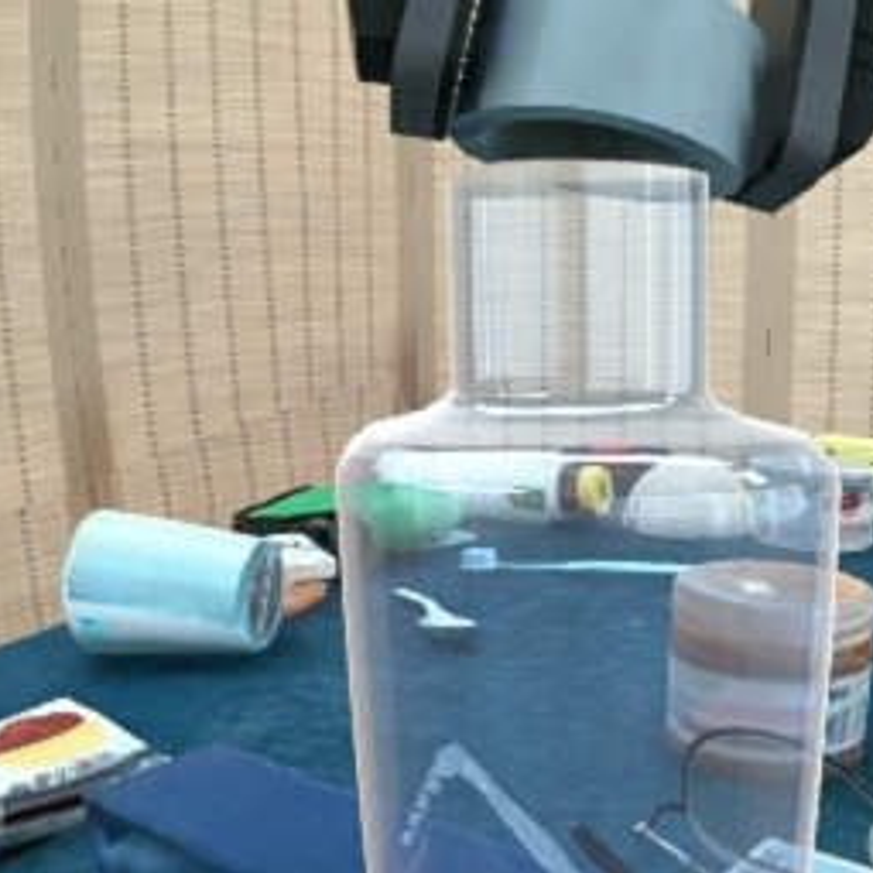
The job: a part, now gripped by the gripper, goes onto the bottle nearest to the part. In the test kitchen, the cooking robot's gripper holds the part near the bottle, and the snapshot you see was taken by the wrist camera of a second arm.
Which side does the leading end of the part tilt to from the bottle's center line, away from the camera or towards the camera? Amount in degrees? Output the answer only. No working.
Towards, 7°

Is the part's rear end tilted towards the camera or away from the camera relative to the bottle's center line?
Away

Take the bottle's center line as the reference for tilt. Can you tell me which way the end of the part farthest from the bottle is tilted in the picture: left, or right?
Right

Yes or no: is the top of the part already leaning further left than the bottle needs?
no

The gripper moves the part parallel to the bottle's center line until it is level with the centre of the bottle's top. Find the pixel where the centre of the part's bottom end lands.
[594, 198]

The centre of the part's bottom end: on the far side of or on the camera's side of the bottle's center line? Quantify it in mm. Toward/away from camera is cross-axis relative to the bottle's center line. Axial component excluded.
Unclear from this view: somewhere between 11.0 mm to the far side and 21.0 mm to the far side. A closer look or another angle would help.

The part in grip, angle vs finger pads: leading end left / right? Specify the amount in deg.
Left, 1°

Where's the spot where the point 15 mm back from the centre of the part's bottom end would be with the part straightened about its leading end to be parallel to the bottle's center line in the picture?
[593, 38]

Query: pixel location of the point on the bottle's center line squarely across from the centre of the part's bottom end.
[573, 135]

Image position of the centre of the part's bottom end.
[594, 158]

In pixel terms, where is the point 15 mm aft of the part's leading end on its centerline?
[618, 46]

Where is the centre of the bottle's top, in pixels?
[573, 179]

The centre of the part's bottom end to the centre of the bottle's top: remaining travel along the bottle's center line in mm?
4.8 mm
